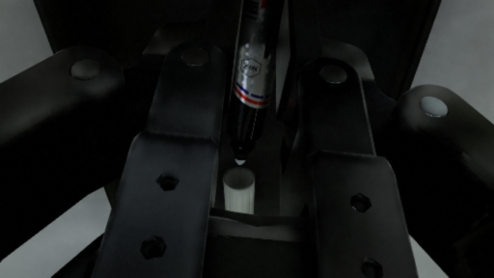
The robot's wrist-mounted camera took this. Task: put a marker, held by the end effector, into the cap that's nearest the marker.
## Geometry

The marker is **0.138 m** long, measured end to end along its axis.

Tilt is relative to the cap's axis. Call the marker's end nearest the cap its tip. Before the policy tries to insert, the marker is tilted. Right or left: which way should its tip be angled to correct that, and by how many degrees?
Right, 6 degrees

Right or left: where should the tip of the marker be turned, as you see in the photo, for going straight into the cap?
right

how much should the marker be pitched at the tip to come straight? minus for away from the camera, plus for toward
+4°

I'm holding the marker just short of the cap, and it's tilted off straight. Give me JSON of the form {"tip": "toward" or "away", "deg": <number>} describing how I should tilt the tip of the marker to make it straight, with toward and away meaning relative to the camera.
{"tip": "toward", "deg": 4}

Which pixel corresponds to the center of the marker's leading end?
(239, 163)

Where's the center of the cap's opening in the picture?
(239, 177)

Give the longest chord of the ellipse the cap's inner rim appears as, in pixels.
27 px

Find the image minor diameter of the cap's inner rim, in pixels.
20 px

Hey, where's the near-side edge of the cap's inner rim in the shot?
(239, 187)

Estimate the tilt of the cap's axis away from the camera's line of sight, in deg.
42 degrees

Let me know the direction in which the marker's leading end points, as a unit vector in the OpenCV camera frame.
[-0.10, 0.69, 0.72]

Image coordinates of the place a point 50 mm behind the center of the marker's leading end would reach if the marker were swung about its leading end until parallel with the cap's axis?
(237, 57)

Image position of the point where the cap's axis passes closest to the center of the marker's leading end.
(238, 163)

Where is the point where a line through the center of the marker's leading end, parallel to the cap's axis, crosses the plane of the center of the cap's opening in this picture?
(239, 177)

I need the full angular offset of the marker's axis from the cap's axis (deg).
7 degrees

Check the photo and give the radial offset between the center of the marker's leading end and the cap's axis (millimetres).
0.4 mm
